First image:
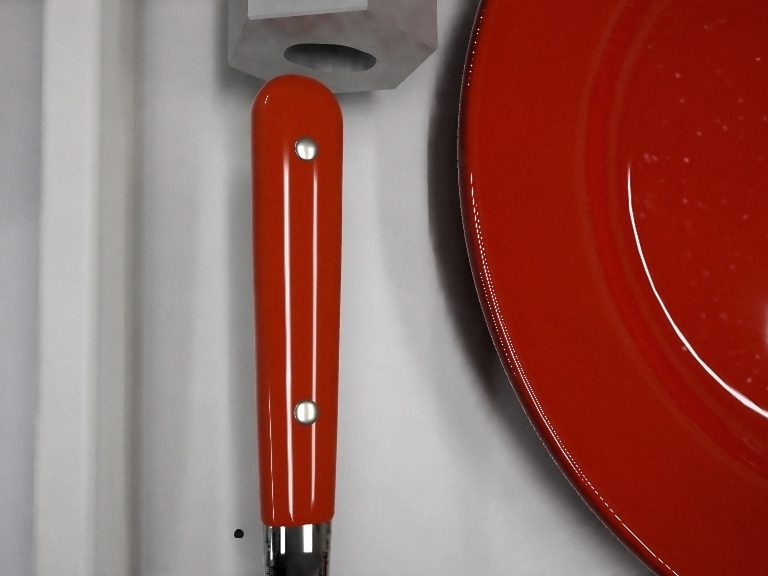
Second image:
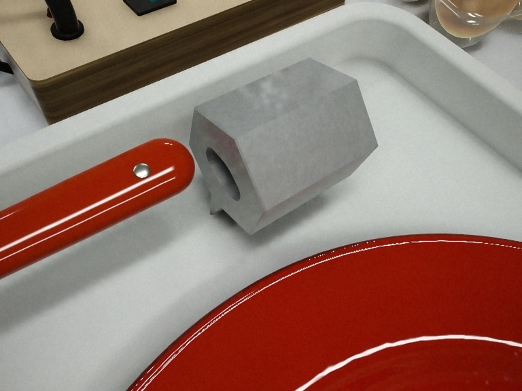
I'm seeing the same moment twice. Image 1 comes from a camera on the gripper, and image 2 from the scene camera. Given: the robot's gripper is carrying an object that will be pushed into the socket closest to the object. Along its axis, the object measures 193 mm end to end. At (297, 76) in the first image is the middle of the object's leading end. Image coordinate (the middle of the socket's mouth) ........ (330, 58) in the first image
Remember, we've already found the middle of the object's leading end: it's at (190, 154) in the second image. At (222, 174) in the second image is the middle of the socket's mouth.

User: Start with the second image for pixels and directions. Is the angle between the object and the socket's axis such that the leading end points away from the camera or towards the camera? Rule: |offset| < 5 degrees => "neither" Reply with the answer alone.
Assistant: neither
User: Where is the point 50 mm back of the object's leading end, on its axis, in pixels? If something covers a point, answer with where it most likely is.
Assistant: (27, 231)
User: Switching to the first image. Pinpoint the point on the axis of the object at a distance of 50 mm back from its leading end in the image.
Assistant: (297, 322)
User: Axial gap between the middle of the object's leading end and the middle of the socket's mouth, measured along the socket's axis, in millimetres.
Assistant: 7.3 mm
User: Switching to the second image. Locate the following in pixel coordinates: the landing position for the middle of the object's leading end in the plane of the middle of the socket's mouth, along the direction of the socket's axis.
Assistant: (210, 145)
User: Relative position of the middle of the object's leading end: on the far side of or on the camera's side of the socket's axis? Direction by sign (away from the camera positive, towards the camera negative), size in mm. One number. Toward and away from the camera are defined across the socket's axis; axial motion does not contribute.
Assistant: -2.0
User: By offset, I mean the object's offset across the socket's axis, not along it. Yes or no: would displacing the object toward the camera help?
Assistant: No
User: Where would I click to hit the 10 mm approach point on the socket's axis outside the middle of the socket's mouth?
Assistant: (196, 187)
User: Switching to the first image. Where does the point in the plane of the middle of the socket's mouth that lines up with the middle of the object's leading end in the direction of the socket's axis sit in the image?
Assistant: (297, 41)
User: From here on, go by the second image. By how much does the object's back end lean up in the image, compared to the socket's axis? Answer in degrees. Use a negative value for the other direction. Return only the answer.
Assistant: 0.4
